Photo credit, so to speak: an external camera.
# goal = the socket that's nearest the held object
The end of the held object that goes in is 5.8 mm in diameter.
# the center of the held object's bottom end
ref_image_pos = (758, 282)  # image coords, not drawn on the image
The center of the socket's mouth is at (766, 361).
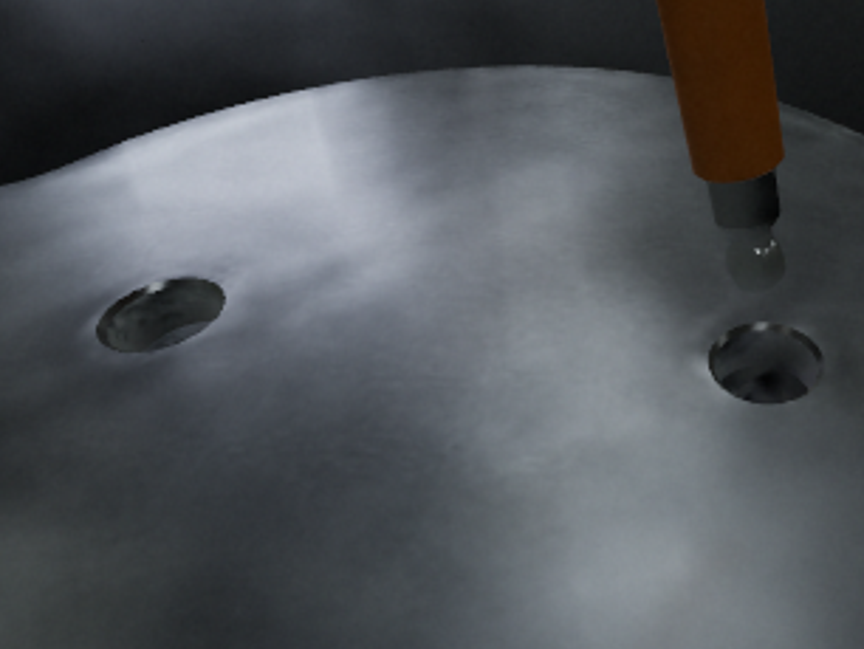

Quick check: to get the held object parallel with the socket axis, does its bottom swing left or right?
left

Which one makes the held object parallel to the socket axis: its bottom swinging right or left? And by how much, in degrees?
left, 12.0°

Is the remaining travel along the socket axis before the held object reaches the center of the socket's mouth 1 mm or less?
no
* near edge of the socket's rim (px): (763, 400)

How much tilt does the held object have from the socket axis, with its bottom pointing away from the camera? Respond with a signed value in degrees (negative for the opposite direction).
-7.9

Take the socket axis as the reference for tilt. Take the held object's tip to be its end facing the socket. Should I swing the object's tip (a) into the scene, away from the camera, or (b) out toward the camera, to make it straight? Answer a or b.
a
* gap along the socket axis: 15.7 mm
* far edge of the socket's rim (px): (768, 326)
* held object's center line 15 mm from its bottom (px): (731, 119)
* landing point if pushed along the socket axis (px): (750, 396)

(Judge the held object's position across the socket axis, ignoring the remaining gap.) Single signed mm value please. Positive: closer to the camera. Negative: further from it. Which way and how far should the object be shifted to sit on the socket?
-5.6

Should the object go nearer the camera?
No
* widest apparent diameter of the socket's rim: 105 px
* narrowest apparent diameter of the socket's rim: 73 px

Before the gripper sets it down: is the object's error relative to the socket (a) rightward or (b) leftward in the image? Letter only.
b

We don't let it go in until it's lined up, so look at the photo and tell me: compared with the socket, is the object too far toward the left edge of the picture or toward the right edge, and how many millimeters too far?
Toward the left edge, 1.4 mm
